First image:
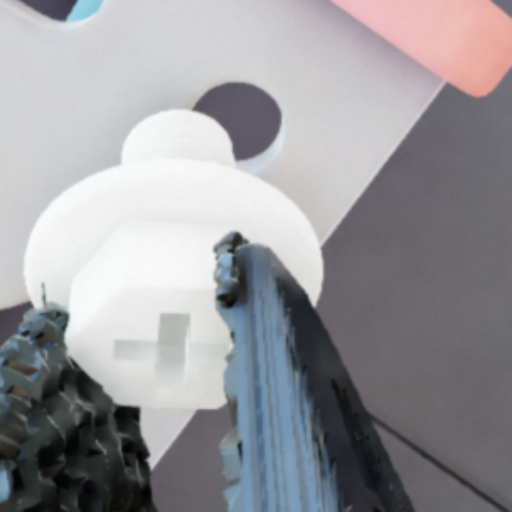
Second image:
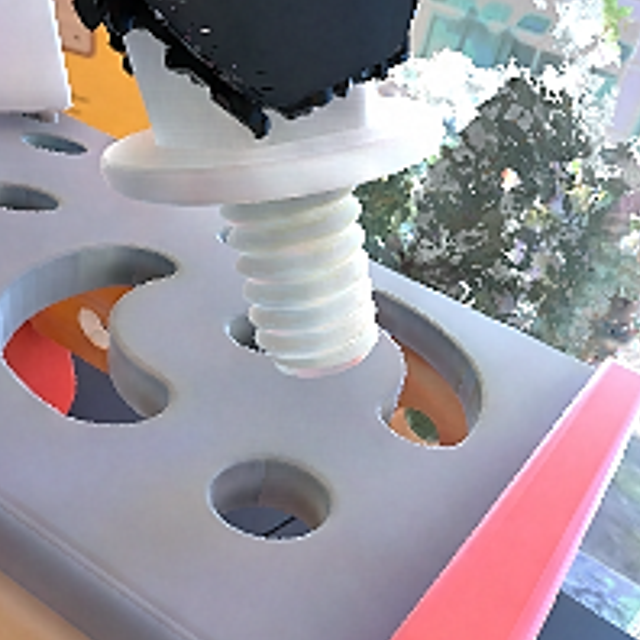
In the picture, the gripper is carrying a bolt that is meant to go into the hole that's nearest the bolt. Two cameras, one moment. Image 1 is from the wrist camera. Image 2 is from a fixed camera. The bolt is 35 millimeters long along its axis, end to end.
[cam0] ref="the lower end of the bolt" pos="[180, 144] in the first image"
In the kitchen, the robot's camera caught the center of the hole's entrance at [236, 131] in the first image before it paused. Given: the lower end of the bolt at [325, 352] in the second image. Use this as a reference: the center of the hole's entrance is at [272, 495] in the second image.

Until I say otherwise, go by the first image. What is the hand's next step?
Tilt the bolt's tail end 22 degrees toward the top of the picture, pivoting on its leading end. Move the bolt 7.6 mm to the right and 3.0 mm toward the bottom of the picture. Then slide it straight in.
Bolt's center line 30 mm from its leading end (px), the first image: [175, 312]
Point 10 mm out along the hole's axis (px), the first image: [236, 148]
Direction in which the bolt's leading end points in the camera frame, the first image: [-0.03, -0.68, 0.74]
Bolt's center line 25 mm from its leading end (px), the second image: [280, 135]
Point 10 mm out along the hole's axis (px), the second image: [286, 433]
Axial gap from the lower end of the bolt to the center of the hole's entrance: 18.1 mm
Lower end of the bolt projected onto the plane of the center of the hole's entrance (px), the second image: [298, 464]
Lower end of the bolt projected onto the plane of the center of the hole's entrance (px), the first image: [187, 112]

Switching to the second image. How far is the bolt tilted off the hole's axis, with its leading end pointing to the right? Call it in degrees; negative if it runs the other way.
22

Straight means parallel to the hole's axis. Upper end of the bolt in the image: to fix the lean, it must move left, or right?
right
